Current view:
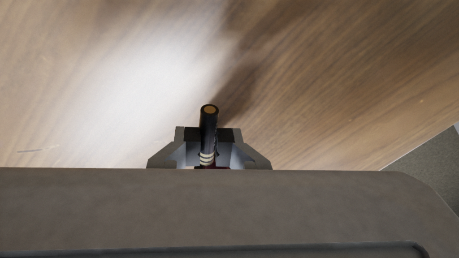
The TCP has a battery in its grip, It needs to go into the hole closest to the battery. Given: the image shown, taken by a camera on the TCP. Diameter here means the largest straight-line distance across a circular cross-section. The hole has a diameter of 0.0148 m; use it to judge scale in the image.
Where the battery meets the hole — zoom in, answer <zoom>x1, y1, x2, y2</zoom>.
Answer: <zoom>160, 100, 270, 210</zoom>
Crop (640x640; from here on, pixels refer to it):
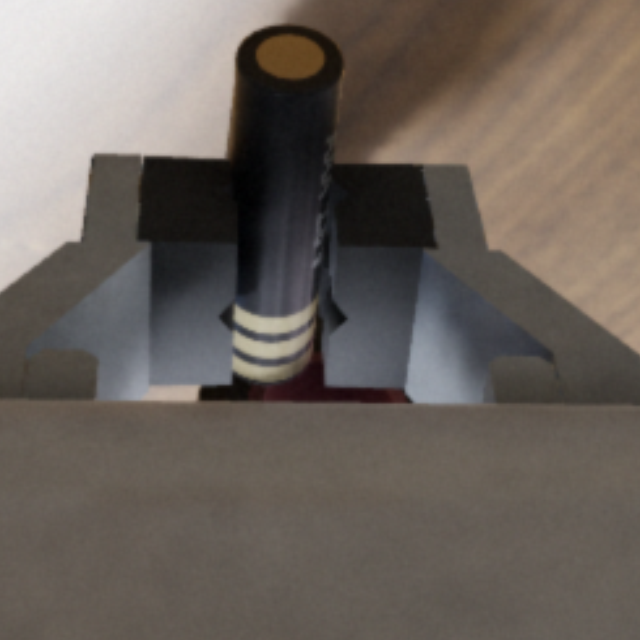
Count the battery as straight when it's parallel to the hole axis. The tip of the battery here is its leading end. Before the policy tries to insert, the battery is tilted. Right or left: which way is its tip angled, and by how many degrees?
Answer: Right, 2 degrees
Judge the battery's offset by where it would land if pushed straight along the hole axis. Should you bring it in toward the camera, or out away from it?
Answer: In toward the camera
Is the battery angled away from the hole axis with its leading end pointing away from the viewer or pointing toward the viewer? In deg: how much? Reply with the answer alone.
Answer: away, 10 deg
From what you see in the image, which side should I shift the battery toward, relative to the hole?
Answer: The right
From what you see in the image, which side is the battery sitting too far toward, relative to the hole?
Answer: The left
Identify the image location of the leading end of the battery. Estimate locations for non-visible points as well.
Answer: (265,357)
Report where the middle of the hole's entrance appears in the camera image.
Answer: (329,406)
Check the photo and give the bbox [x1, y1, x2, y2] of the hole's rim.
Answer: [263, 362, 394, 453]
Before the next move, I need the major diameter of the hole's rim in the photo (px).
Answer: 132 px
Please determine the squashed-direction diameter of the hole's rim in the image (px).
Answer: 89 px
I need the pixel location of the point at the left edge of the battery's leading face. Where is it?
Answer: (220,351)
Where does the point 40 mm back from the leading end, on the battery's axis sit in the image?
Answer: (287,92)
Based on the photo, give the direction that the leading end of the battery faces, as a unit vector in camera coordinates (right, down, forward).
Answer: [-0.11, 0.71, 0.69]
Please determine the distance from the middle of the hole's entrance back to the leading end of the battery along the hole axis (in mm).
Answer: 2.8 mm
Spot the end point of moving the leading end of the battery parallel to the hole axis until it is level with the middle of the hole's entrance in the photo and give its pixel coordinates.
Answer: (263,375)
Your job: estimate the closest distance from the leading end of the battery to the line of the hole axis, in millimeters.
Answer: 8.6 mm
